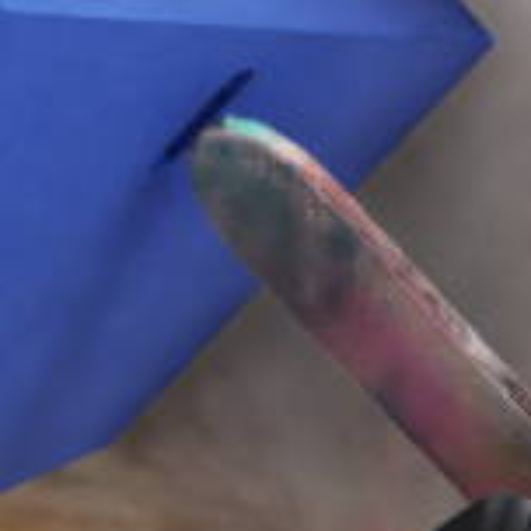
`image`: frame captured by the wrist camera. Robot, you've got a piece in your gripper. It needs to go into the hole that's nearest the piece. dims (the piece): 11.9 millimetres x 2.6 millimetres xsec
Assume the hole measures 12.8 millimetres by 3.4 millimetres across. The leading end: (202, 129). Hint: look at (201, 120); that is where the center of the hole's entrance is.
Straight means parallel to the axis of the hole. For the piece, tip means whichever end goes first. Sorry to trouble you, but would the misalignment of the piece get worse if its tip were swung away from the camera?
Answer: No
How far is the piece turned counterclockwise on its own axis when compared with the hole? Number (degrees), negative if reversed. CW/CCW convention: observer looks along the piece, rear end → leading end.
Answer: 13.6
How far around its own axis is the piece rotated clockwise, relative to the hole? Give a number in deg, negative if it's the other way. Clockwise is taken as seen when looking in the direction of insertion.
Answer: -13.6
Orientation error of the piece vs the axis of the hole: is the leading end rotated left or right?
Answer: Left
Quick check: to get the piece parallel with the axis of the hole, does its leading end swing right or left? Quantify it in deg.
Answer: Right, 6.9°
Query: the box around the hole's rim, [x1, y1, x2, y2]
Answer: [144, 70, 258, 171]
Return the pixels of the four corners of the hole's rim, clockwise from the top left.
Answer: (238, 70), (258, 70), (166, 168), (144, 171)
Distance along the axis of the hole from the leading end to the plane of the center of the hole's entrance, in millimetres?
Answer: 1.6 mm
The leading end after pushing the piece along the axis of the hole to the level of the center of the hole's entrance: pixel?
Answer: (192, 115)
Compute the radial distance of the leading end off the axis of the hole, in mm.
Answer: 2.6 mm
